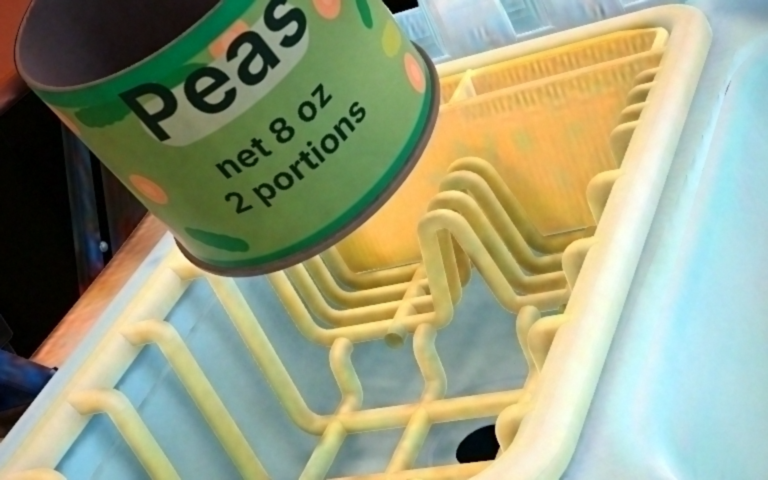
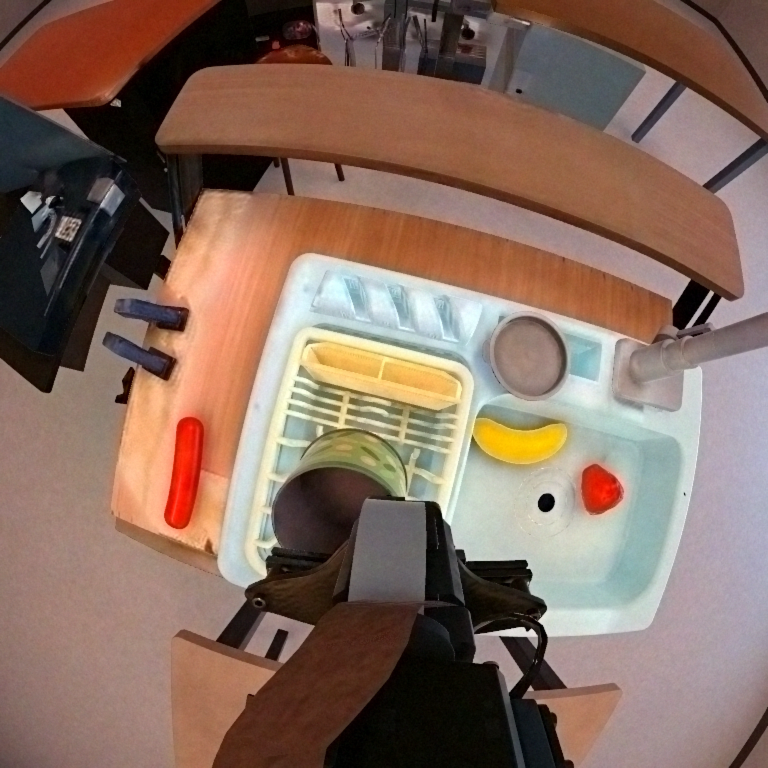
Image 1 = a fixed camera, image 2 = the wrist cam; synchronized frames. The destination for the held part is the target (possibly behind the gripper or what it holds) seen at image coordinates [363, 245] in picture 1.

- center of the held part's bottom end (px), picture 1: [303, 152]
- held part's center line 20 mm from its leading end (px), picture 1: [251, 89]
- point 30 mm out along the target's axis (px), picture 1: [303, 131]
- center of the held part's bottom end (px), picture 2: [351, 480]
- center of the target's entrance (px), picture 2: [356, 474]
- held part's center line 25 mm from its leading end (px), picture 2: [345, 499]
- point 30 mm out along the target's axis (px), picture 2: [354, 480]
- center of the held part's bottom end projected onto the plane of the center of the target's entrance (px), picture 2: [353, 475]
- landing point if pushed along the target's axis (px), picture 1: [355, 250]
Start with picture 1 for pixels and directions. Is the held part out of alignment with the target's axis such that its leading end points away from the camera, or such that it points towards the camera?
away
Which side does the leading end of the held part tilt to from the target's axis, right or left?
right
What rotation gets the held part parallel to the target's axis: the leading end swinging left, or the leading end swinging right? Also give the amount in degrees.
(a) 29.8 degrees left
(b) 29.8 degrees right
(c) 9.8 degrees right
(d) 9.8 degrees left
d
